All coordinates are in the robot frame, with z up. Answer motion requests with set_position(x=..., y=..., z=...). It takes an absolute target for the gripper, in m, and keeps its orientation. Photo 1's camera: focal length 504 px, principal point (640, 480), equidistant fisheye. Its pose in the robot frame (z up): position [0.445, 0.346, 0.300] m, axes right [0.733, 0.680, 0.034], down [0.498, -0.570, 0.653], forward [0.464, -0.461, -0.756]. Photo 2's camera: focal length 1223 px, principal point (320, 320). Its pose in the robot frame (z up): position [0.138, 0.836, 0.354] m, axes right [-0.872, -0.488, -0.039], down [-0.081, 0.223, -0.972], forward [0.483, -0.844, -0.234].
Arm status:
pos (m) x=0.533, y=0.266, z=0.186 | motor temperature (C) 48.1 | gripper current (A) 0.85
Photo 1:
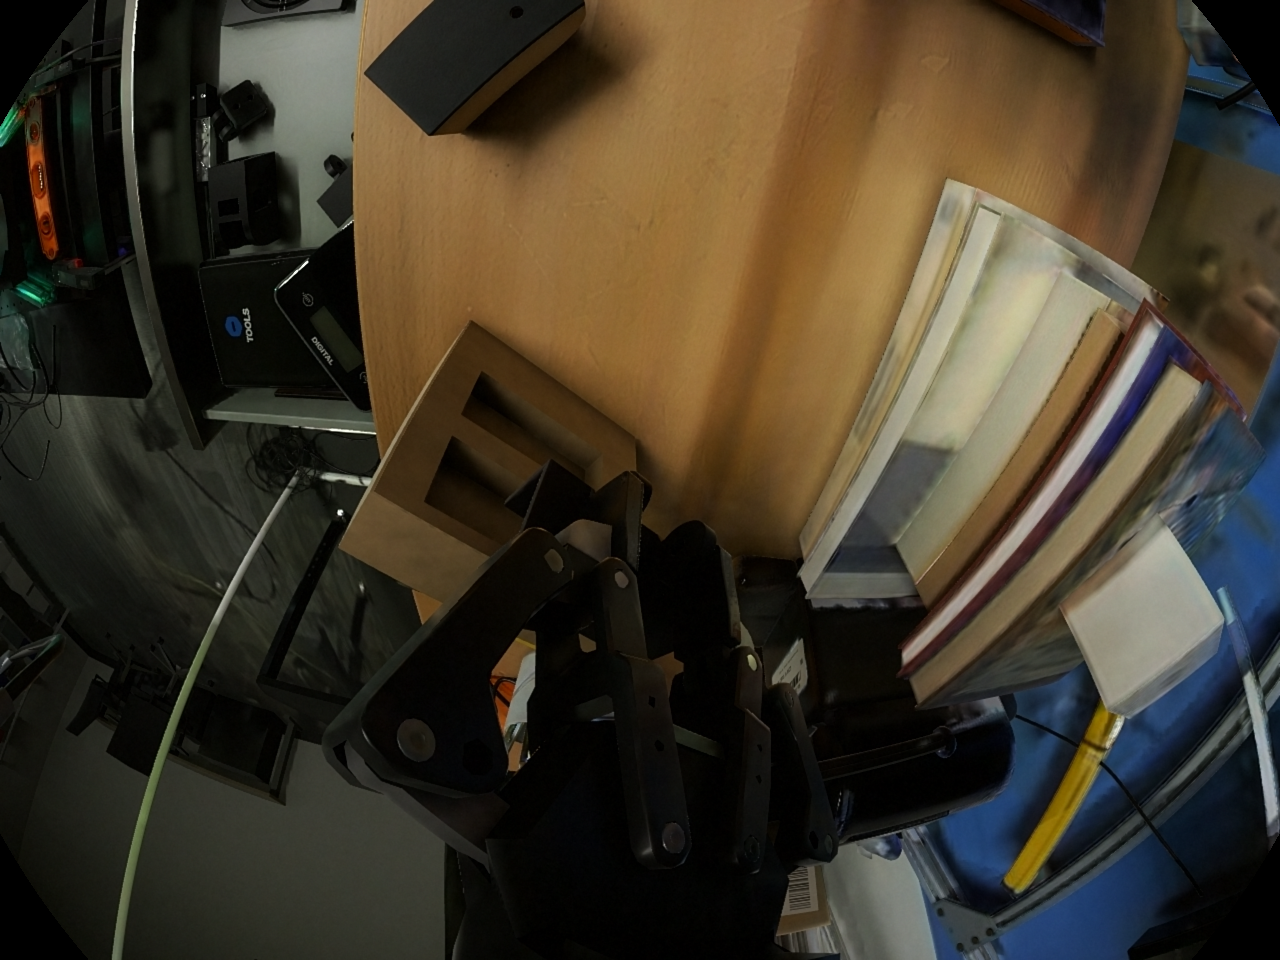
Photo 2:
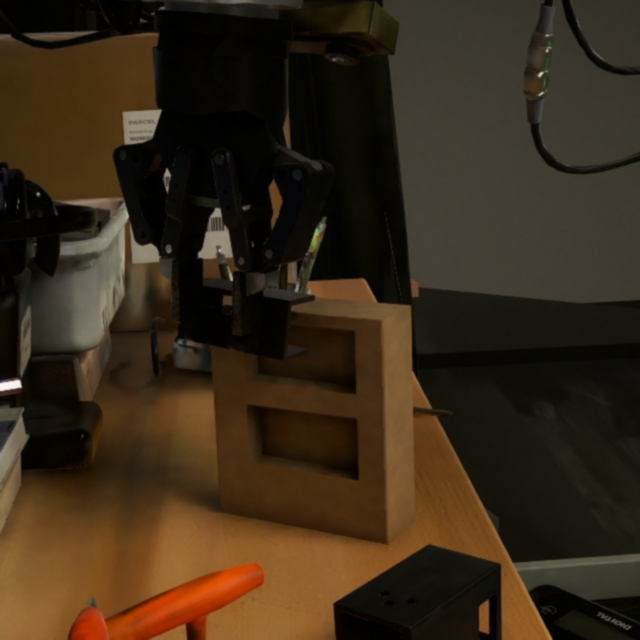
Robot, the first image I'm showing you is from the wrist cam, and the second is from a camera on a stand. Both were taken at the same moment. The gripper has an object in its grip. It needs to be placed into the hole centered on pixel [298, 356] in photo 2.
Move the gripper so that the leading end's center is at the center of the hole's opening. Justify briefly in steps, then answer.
Now at x=0.533, y=0.266, z=0.186
Move by x=-0.024, y=-0.004, z=-0.025
x: 0.533 - 0.024 = 0.509
y: 0.266 - 0.004 = 0.262
z: 0.186 - 0.025 = 0.161
Answer: set_position(x=0.509, y=0.262, z=0.161)
